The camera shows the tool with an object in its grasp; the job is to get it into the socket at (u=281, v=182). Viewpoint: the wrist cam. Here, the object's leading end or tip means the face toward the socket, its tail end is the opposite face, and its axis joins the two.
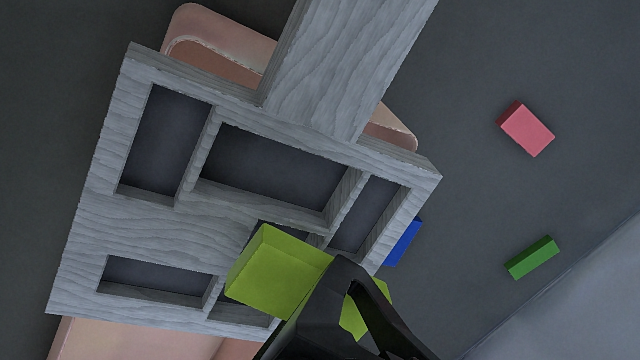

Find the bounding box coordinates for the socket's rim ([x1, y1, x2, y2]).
[190, 121, 365, 231]

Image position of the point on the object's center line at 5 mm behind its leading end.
x=309, y=286

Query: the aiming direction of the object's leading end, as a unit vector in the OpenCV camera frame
[-0.07, -0.48, 0.87]

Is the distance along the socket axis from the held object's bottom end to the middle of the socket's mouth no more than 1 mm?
No

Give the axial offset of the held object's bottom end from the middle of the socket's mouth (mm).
19.9 mm

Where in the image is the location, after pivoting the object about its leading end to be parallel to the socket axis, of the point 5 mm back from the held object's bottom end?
x=311, y=286

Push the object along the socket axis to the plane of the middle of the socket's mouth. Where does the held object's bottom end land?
x=298, y=245

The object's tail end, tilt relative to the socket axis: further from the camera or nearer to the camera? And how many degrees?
Nearer, 6°

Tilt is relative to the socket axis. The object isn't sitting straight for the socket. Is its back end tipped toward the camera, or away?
Toward

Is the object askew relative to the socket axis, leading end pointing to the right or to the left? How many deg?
Right, 8°

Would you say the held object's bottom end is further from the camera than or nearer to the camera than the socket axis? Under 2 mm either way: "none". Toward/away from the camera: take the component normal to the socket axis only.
Further

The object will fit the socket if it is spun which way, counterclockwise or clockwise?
counterclockwise

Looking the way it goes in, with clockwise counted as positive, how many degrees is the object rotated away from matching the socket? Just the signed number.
+7
